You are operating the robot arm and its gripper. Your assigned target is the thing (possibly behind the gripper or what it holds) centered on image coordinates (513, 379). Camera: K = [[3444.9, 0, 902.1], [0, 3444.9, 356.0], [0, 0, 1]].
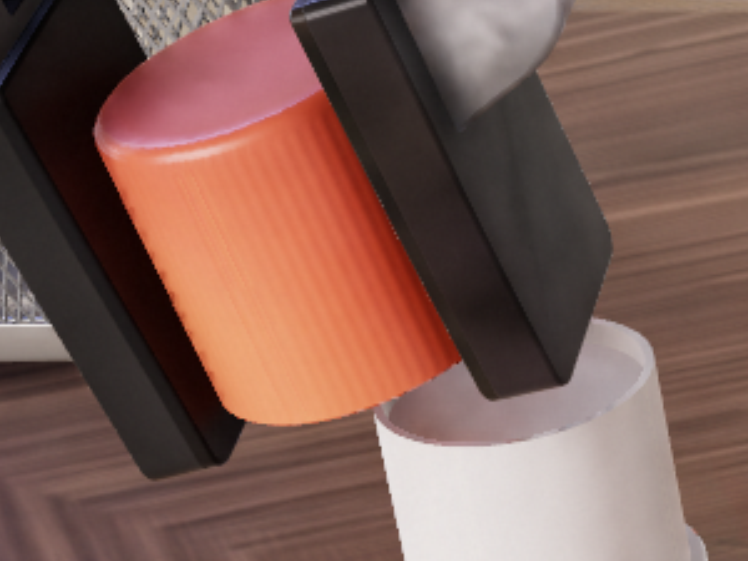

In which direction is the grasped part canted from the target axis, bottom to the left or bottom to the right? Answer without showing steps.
right

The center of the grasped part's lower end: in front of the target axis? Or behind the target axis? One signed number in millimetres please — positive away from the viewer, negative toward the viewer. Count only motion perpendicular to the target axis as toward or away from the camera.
-1.4

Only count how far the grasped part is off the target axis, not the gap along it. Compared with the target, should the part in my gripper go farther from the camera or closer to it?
It should go farther from the camera.

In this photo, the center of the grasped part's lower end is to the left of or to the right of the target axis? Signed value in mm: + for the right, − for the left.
-10.5

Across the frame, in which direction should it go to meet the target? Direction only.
right

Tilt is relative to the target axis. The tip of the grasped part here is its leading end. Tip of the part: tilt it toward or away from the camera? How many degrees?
Toward, 2°

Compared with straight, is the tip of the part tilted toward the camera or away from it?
The tip is tilted 2° away from the camera.
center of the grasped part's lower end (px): (372, 331)
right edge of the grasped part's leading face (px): (525, 269)
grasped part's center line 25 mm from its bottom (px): (249, 67)
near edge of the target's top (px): (528, 441)
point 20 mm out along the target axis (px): (470, 159)
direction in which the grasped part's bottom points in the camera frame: [0.31, 0.82, 0.48]
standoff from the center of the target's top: 7.5 mm
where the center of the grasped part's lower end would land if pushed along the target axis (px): (389, 411)
